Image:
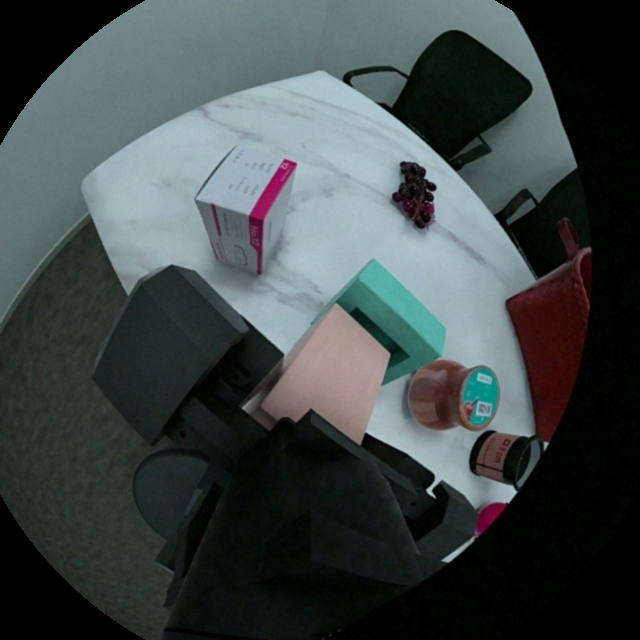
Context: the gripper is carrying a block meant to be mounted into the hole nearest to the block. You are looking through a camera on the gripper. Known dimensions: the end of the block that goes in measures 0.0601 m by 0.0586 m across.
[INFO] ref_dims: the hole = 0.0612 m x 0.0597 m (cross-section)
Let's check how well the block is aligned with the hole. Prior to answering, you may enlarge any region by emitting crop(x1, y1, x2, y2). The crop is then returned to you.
crop(250, 250, 470, 470)
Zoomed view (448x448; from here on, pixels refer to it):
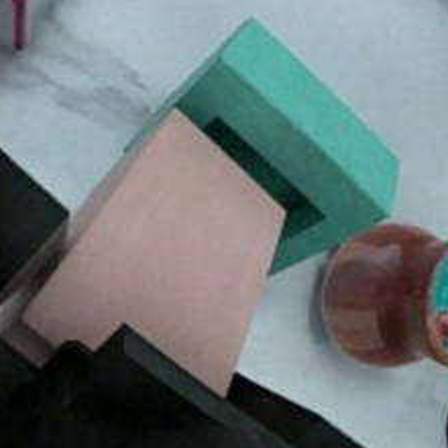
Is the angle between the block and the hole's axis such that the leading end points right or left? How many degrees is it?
2 degrees left
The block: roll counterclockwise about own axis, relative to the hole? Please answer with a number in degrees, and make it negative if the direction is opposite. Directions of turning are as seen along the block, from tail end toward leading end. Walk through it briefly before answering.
Across its leading end, its midline runs from [132, 148] to [239, 243]
Matched to the hole, that would run from [131, 149] to [240, 242]
So it's rolled about 2° clockwise
Answer: -2
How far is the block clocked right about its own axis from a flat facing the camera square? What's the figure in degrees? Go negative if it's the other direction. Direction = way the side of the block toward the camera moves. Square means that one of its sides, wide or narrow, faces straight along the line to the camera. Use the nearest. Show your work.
Across its leading end, its midline runs from [132, 148] to [239, 243]
Square to the camera, that would run from [123, 162] to [251, 231]
So it's rolled about 18° right
Answer: 18
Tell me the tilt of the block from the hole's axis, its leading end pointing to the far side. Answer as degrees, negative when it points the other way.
8
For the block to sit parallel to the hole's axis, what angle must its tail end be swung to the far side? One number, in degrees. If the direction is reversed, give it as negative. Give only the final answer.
8
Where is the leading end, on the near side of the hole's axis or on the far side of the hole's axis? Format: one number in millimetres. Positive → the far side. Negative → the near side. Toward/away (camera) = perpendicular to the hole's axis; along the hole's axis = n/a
-1.0
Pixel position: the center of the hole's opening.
[230, 199]
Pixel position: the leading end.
[187, 197]
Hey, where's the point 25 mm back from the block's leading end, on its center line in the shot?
[165, 237]
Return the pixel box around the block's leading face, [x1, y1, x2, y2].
[97, 105, 289, 269]
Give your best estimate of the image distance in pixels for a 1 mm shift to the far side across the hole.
1.6
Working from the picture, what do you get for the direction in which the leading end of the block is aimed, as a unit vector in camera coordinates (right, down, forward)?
[0.39, -0.52, 0.76]
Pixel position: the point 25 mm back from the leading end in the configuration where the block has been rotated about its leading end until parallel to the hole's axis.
[160, 240]
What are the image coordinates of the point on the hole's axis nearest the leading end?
[220, 217]
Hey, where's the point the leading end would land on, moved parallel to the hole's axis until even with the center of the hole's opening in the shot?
[198, 179]
